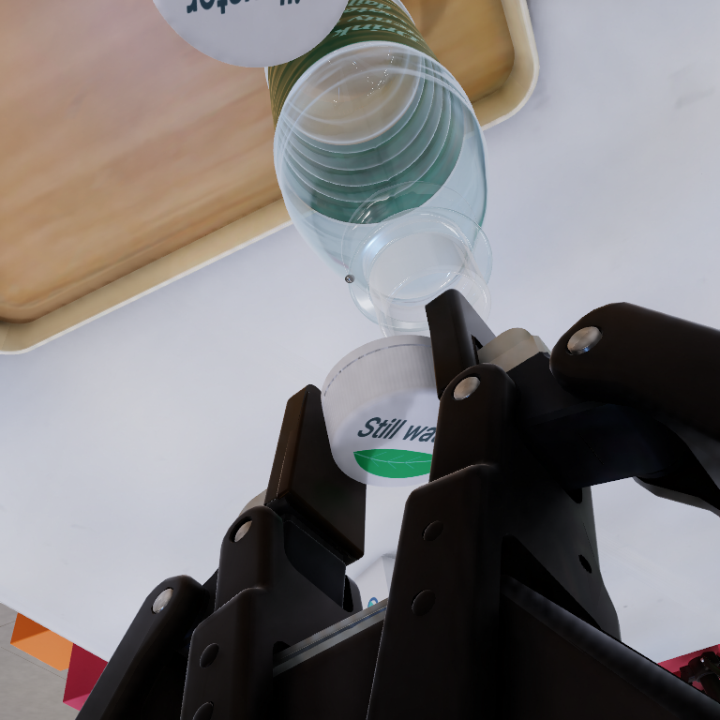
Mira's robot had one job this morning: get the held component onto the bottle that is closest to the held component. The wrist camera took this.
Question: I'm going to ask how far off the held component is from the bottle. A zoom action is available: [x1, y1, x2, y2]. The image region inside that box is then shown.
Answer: [290, 210, 630, 550]
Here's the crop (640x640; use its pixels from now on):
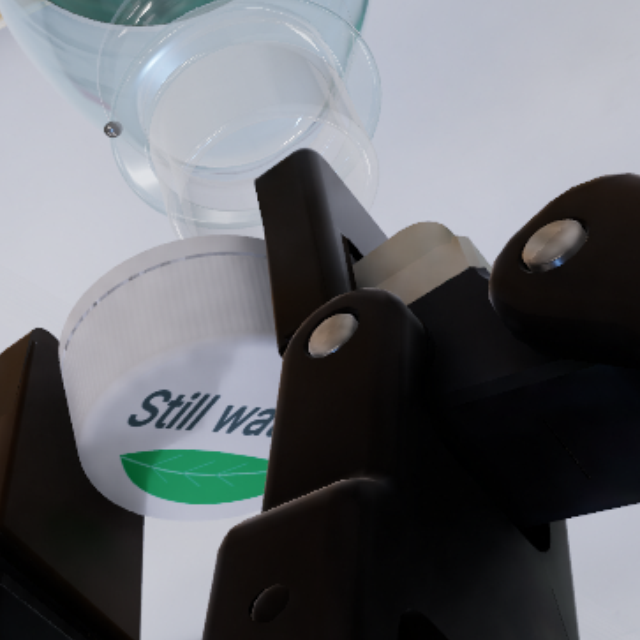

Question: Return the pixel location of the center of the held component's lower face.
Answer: (198, 337)

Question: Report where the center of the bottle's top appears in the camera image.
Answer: (275, 197)

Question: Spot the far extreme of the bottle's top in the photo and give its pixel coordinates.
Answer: (295, 273)

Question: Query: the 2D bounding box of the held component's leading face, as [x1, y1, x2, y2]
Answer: [58, 233, 334, 427]

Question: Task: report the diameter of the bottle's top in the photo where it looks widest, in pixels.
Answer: 221 px

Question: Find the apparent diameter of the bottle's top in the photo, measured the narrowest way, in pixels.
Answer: 166 px

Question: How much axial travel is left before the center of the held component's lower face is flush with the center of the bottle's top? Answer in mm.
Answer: 9.6 mm

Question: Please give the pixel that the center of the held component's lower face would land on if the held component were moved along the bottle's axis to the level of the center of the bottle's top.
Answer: (184, 282)

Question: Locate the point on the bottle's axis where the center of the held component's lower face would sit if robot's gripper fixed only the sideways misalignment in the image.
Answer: (294, 250)

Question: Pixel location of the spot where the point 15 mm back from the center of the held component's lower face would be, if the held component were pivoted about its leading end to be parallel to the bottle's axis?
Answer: (223, 433)

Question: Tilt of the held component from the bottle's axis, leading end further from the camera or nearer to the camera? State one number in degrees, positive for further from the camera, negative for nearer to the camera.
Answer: -3

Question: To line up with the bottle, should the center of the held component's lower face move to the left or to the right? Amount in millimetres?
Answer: right, 13.4 mm

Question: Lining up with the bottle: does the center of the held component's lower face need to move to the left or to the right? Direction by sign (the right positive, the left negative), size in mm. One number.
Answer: +13.4

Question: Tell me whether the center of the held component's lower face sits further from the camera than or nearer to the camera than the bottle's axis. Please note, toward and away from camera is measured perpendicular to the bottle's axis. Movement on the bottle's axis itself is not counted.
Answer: further
